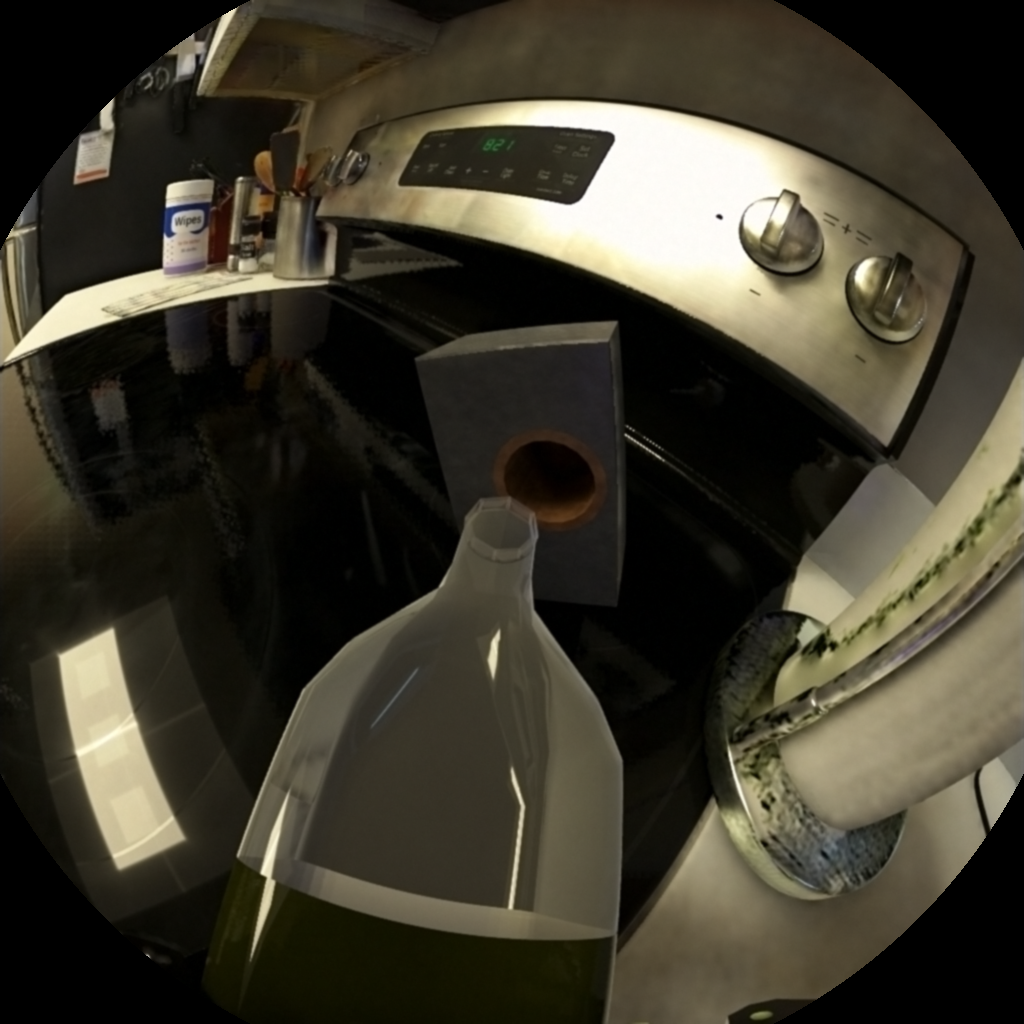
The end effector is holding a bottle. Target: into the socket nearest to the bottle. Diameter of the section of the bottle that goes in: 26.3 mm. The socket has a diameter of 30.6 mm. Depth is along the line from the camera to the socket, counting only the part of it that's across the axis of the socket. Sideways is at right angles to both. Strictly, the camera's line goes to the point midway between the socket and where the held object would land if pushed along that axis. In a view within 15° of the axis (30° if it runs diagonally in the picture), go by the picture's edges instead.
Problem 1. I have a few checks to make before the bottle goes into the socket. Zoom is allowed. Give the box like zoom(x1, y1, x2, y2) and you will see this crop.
zoom(230, 370, 660, 800)
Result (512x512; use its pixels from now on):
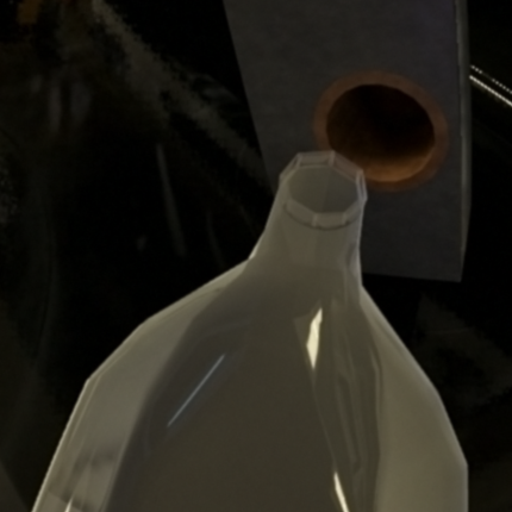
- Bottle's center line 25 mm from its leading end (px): (309, 248)
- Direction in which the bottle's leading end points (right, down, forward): [0.12, -0.60, 0.79]
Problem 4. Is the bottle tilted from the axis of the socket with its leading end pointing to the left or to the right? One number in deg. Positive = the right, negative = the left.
-11
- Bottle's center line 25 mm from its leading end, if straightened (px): (291, 243)
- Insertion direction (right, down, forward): [0.30, -0.55, 0.78]
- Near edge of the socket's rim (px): (402, 90)
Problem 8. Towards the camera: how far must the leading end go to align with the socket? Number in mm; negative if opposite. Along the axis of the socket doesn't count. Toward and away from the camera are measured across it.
+19.5
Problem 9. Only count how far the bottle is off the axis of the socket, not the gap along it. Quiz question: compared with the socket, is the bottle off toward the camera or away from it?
Away from it
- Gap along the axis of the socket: 6.5 mm
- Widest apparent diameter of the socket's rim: 111 px
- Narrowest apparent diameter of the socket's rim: 93 px
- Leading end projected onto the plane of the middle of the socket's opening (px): (330, 172)
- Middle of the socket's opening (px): (379, 135)
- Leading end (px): (323, 185)
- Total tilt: 11°
